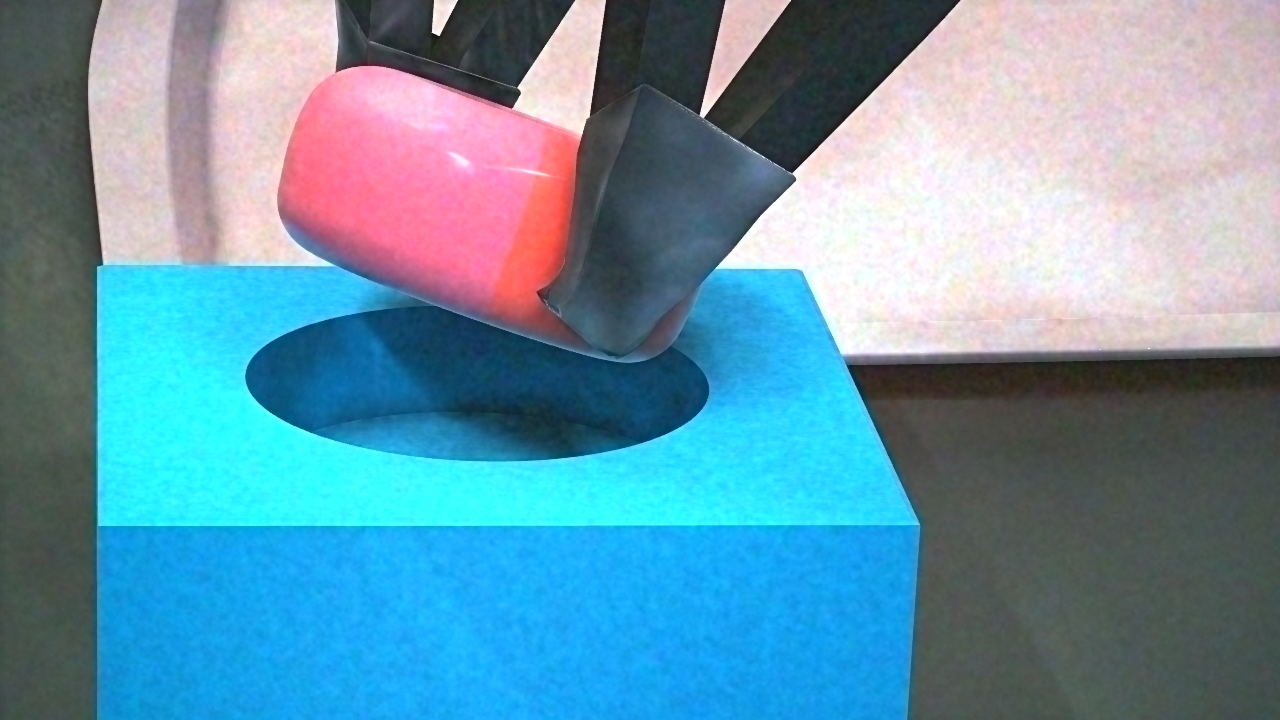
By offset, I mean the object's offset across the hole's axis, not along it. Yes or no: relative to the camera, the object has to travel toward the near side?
Yes
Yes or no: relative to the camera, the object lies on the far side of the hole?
Yes
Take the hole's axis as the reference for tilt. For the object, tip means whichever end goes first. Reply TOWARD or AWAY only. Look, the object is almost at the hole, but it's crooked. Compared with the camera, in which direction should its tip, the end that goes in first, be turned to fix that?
AWAY
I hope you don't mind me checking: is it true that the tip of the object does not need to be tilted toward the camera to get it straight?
Yes
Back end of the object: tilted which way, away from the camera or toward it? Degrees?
Away from the camera, 15°
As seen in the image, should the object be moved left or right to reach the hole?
Right
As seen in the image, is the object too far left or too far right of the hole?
Too far left
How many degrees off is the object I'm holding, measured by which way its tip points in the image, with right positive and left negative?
-18°
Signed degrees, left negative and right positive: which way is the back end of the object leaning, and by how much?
+18°
